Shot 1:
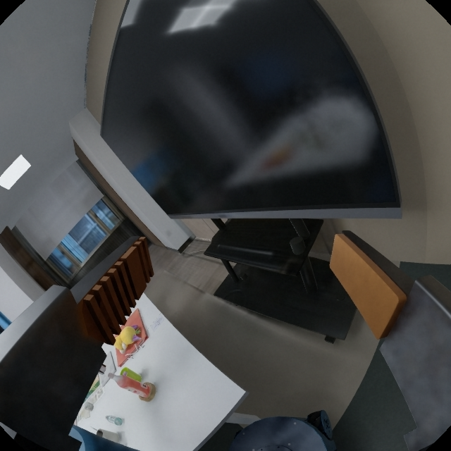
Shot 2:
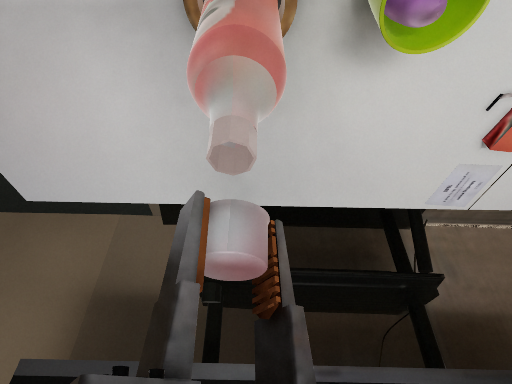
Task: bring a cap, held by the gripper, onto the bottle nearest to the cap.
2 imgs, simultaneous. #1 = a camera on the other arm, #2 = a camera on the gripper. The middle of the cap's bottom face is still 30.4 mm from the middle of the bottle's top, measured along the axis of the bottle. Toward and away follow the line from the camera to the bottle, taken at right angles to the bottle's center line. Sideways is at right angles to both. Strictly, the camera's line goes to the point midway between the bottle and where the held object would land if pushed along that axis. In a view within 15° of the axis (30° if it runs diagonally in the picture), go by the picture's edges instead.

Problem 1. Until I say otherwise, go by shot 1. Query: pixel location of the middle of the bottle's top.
(109, 374)
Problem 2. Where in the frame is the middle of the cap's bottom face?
(103, 370)
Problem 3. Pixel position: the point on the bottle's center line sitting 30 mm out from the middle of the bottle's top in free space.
(103, 371)
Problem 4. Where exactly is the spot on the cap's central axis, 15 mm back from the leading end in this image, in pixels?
(101, 368)
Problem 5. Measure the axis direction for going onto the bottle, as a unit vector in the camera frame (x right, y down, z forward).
[0.58, 0.71, 0.41]
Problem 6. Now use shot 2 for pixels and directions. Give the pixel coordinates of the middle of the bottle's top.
(231, 158)
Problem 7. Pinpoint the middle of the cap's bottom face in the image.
(233, 219)
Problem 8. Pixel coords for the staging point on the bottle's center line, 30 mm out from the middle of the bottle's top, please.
(227, 209)
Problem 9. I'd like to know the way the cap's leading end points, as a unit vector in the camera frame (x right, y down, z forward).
[0.02, -0.81, 0.58]
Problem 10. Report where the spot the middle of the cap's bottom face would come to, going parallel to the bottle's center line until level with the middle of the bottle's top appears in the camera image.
(236, 168)
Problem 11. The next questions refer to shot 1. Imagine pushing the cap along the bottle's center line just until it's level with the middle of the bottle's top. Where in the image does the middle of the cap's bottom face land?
(109, 373)
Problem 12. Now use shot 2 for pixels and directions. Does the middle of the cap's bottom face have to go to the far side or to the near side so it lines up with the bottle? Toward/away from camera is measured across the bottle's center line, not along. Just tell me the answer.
near side
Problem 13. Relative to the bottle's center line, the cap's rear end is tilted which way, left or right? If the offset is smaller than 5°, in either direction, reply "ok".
ok
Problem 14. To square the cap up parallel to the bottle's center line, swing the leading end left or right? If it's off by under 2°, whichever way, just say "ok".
ok
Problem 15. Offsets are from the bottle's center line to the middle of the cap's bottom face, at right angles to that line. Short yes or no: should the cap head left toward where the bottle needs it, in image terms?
Yes
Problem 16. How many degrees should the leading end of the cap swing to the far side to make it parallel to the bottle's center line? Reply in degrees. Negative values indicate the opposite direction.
+4
